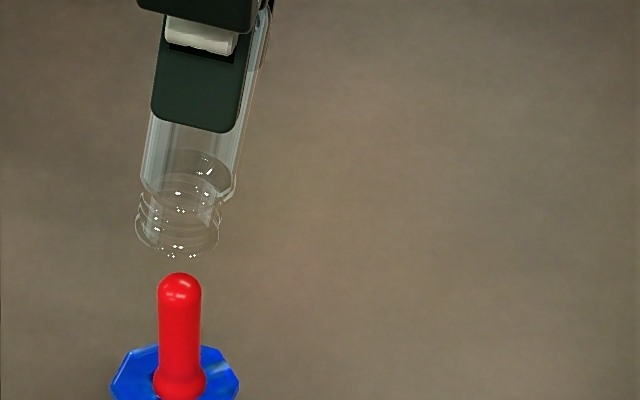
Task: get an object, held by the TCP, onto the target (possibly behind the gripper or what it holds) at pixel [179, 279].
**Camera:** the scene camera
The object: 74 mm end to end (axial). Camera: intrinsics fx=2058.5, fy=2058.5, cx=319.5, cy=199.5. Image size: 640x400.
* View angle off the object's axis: 52.7 deg
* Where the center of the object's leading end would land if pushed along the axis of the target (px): [176, 298]
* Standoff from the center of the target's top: 25 mm
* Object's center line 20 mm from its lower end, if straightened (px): [175, 178]
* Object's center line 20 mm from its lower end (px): [187, 175]
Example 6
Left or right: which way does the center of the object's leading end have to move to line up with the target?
Right
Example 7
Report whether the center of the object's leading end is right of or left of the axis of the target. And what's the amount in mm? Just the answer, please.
1 mm left
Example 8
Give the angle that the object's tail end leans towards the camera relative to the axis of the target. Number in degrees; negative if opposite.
-5.2
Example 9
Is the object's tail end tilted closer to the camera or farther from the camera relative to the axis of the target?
Farther
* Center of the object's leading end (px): [176, 234]
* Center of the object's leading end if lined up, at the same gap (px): [178, 215]
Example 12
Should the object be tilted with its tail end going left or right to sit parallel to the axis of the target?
Left
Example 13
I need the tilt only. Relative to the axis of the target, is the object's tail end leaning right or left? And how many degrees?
9.0 deg right
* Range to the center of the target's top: 58.2 cm
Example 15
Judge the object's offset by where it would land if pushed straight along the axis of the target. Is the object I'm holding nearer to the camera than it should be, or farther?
It's nearer than it should be.
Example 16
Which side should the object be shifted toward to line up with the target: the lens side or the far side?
the far side
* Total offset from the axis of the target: 7 mm
